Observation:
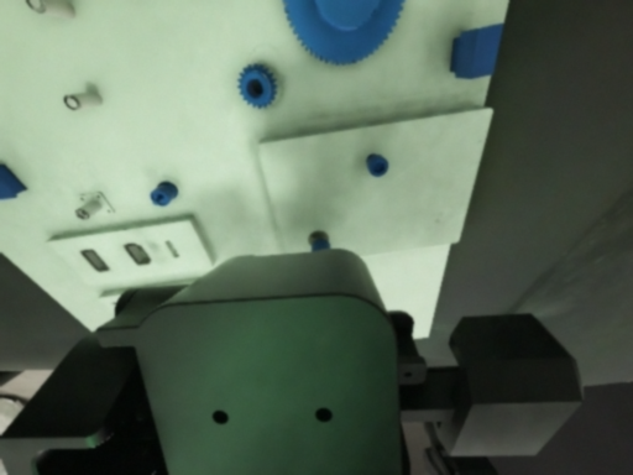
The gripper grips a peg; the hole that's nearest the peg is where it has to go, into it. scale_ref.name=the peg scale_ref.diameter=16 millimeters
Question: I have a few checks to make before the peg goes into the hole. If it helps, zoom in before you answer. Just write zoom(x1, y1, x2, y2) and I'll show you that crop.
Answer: zoom(240, 180, 370, 310)
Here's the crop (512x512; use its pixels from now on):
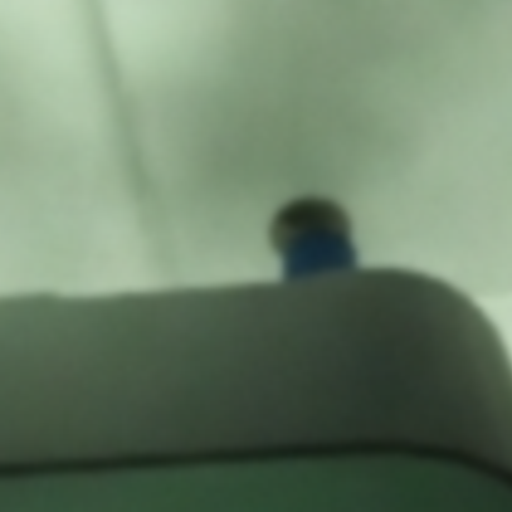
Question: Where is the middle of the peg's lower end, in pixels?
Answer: [320, 257]
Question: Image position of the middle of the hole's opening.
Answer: [310, 232]
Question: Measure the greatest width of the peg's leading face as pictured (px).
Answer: 77 px
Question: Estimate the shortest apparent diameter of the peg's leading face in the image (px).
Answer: 57 px
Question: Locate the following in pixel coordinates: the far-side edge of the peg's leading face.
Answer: [323, 285]
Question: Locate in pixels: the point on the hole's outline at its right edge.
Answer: [352, 227]
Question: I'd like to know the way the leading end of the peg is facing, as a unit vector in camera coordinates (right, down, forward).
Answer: [0.02, -0.64, 0.77]
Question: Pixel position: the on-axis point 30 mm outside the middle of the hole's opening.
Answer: [322, 328]
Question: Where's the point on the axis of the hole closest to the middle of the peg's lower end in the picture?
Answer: [311, 242]
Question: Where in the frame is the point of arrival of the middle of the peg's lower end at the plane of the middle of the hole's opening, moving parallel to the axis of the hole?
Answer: [318, 248]
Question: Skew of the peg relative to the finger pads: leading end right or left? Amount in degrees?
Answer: Hard to tell from this view: probably between 23 degrees left and 34 degrees right. I'd look again from closer, or from another side.
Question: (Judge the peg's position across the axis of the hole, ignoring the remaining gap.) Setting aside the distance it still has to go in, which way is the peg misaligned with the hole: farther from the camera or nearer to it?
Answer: Farther
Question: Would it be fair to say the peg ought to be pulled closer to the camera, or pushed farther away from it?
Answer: pulled
